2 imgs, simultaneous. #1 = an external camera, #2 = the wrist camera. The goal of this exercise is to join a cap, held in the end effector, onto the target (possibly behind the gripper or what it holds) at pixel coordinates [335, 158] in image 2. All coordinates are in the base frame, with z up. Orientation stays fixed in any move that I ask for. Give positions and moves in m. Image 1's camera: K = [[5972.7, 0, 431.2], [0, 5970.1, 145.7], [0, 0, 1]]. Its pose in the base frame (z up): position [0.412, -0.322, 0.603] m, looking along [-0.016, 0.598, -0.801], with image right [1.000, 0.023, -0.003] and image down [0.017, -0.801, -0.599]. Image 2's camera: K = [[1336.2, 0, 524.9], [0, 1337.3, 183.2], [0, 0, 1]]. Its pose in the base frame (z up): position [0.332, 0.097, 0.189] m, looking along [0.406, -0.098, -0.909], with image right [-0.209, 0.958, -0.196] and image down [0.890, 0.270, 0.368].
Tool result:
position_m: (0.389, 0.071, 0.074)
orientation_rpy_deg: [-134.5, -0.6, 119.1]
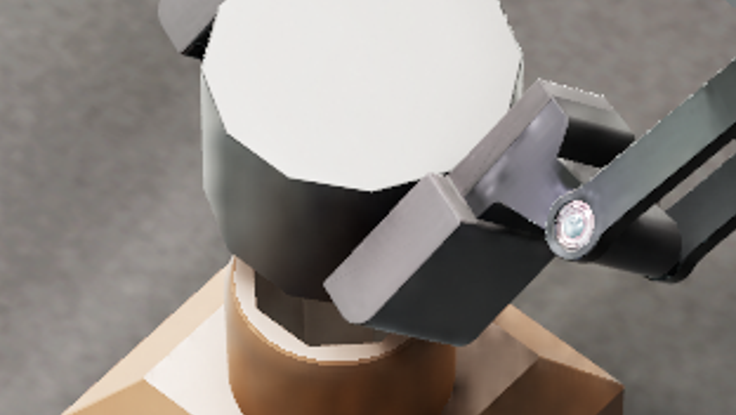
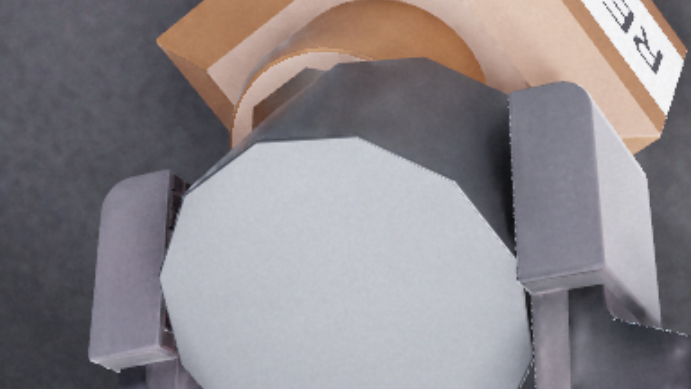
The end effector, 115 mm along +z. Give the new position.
(0.389, 0.071, 0.189)
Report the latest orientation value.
[-134.5, -0.6, 119.1]
